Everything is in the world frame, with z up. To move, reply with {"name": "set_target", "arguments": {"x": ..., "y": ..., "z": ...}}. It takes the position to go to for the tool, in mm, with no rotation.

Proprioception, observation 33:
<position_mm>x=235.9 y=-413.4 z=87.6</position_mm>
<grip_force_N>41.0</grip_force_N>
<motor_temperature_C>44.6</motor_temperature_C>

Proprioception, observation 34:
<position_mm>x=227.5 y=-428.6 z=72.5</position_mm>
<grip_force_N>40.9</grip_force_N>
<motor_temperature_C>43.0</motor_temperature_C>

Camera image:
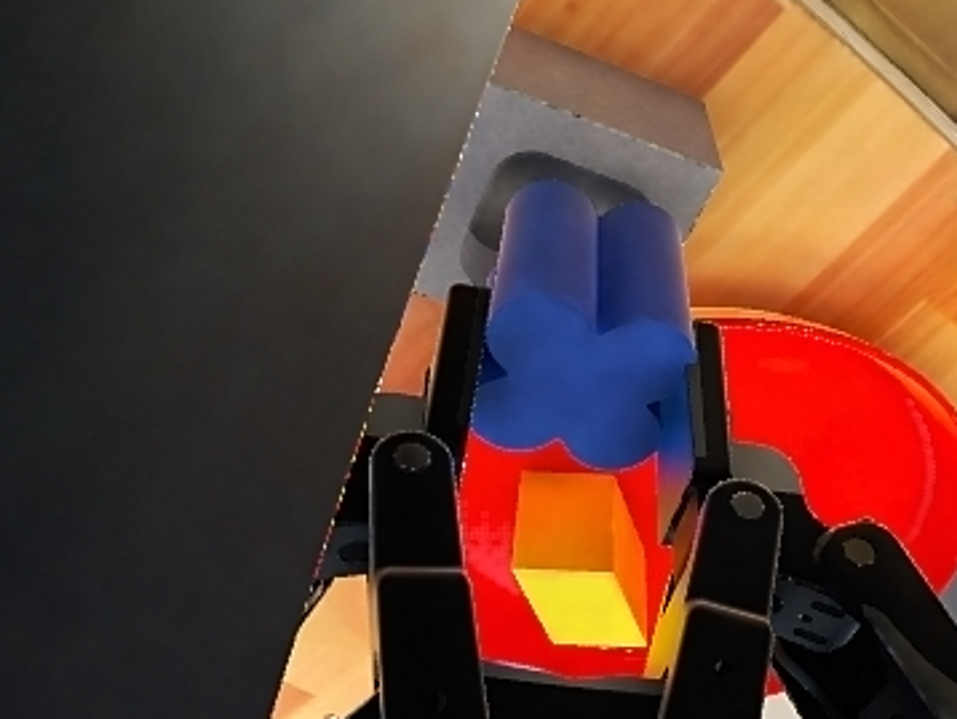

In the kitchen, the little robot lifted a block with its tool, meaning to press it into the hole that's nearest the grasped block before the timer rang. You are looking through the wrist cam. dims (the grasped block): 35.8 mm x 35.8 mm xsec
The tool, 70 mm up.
{"name": "set_target", "arguments": {"x": 227.5, "y": -428.6, "z": 142.5}}
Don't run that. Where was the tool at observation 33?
x=235.9 y=-413.4 z=87.6
